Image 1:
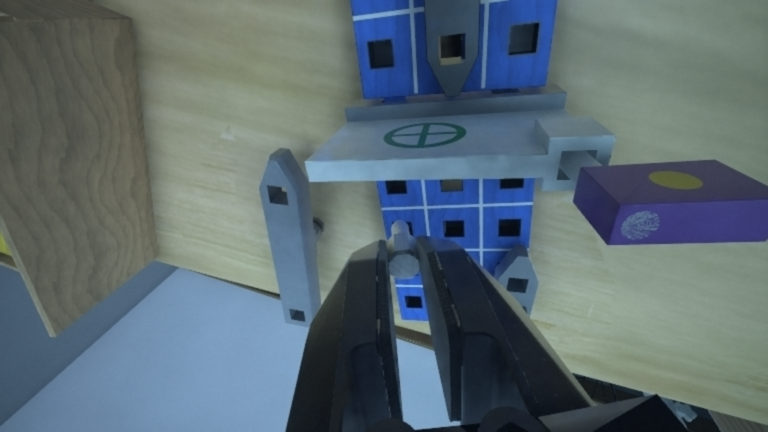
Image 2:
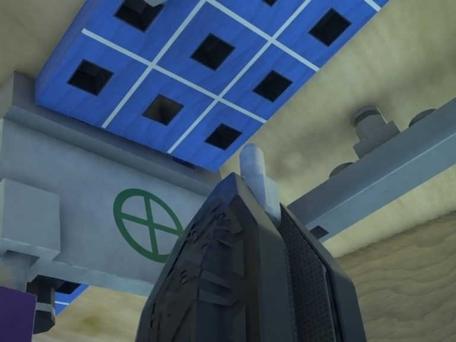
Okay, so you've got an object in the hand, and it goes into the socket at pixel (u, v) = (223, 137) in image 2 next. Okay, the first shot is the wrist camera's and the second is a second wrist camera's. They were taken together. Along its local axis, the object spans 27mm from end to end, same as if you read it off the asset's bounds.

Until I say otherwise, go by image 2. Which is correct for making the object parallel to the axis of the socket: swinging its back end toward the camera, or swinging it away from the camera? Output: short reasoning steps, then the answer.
If it were straight, the object would be seen about 49° from end-on
It's seen about 41° from end-on
Its back end leans 49 - 41 = 8° toward the camera, so its leading end points away from the camera
Final answer: away

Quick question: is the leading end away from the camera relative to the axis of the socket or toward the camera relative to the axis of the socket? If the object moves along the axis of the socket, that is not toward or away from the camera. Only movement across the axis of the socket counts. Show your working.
Image 2: leading end at [250, 148], socket at [223, 137]
Image 1: leading end at [399, 224], socket at [395, 184]
Let g be the gap along the axis, d the offset away from image 2's camera, and s the offset to the right in image 2
s ≈ 6.3 mm
In image 2 it looks 5.1 mm out along the axis: 0.73 g + 0.69 d - 0.02 s = 5.1
In image 1 it looks 6.7 mm across the axis (right is positive): -0.99 d - 0.16 s = 6.7
Solving: g = 14.5 mm, d = -7.8 mm
Final answer: toward

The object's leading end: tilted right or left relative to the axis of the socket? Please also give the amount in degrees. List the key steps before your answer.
Leading end at [250, 148]
10 mm back along its center line: [252, 174]
If it were straight, that would be at [260, 176]
The difference has a component of 6.5 px left
At about 3.91 px/mm, that's 6.5 / 3.91 = 1.7 mm
Its back end leans asin(1.7 / 10) = 10° that way, so its leading end points right
Final answer: 10 degrees right
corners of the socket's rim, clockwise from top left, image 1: [385, 176], [404, 175], [406, 193], [387, 193]
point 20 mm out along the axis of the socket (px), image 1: [386, 209]
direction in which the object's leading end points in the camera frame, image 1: [-0.01, -0.46, 0.89]
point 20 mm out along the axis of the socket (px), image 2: [239, 187]
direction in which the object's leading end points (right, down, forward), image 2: [-0.03, -0.68, 0.73]
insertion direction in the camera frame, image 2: [-0.22, -0.74, 0.64]
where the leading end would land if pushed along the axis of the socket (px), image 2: [237, 112]
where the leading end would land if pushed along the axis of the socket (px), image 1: [405, 205]

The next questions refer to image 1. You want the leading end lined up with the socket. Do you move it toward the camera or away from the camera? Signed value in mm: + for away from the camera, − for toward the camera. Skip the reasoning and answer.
-7.9

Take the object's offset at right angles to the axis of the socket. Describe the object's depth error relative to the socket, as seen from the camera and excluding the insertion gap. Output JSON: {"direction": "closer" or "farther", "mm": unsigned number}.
{"direction": "farther", "mm": 7.9}

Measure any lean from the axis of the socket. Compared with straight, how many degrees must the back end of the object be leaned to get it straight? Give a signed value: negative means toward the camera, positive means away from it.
+8°

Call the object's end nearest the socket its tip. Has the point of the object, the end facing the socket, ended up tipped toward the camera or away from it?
Away from it
